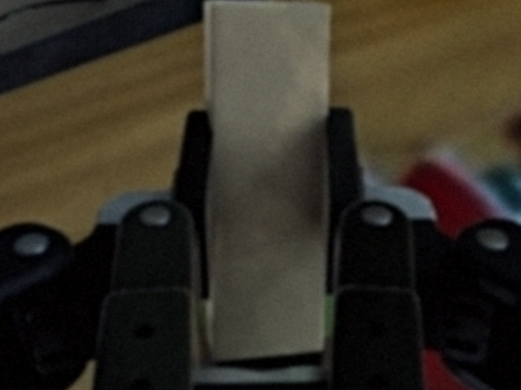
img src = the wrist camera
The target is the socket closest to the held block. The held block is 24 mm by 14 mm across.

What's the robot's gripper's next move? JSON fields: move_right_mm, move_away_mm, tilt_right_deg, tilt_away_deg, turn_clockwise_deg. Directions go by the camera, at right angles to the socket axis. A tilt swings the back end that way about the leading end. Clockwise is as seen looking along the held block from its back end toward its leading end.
{"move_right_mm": 0.3, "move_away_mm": 0.4, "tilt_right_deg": 0, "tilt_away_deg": 2, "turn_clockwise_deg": 18}

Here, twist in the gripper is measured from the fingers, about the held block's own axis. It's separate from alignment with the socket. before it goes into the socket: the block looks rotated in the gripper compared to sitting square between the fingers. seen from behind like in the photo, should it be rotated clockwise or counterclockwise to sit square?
clockwise

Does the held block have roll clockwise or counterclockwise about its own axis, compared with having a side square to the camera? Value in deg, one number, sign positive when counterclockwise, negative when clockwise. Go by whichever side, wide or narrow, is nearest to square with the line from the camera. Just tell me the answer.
10
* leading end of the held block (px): (264, 342)
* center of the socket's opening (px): (265, 352)
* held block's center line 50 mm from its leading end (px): (265, 121)
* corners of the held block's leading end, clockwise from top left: (206, 334), (309, 324), (324, 351), (213, 362)
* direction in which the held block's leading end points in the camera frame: [-0.02, 0.99, 0.17]
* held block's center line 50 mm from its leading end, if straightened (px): (264, 120)
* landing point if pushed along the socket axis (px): (264, 353)
